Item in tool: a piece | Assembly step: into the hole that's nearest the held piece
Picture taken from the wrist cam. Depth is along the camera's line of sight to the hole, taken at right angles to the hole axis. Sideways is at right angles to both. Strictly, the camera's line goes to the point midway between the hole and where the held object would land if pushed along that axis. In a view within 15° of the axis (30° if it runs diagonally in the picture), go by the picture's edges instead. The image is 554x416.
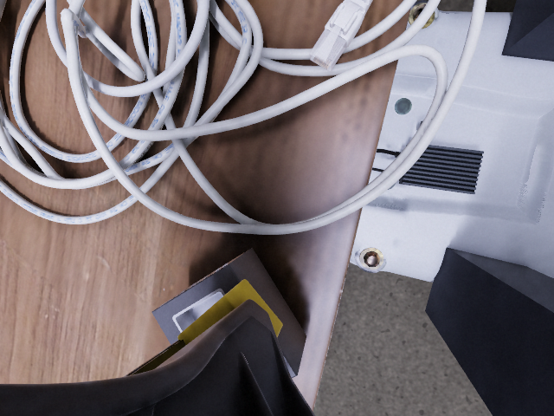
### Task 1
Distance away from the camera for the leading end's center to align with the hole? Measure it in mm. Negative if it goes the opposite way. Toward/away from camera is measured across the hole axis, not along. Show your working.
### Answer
Leading end at [243, 318], hole at [212, 330]
Gap along the axis ≈ 5.0 mm
Pushed straight in, it lands at [247, 313]
Its miss has a component of 35.6 px towards the camera
Scale that way ≈ 2.05 px/mm
Offset = 35.6 / 2.05 = 17.4 mm
Answer: 17.4

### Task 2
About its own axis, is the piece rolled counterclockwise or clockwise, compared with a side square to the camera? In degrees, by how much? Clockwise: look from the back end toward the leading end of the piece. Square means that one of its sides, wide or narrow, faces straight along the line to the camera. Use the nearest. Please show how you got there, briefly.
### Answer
Across its leading end, its midline runs from [224, 295] to [262, 341]
Square to the camera, that would run from [221, 298] to [266, 338]
So it's rolled about 10° clockwise
Answer: 10 degrees clockwise

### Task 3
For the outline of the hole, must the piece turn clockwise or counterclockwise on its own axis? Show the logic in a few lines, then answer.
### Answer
Across its leading end, its midline runs from [224, 295] to [262, 341]
Matched to the hole, that would run from [228, 292] to [258, 344]
So it's rolled about 9° counterclockwise
Answer: Clockwise

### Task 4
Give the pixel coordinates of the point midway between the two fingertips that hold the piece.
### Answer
[226, 323]

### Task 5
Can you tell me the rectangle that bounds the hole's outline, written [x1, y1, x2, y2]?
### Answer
[174, 290, 251, 368]

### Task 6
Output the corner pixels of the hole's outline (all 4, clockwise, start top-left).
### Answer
[174, 318], [220, 290], [251, 342], [204, 368]

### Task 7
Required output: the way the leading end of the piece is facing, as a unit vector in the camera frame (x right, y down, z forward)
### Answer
[0.21, -0.04, 0.98]
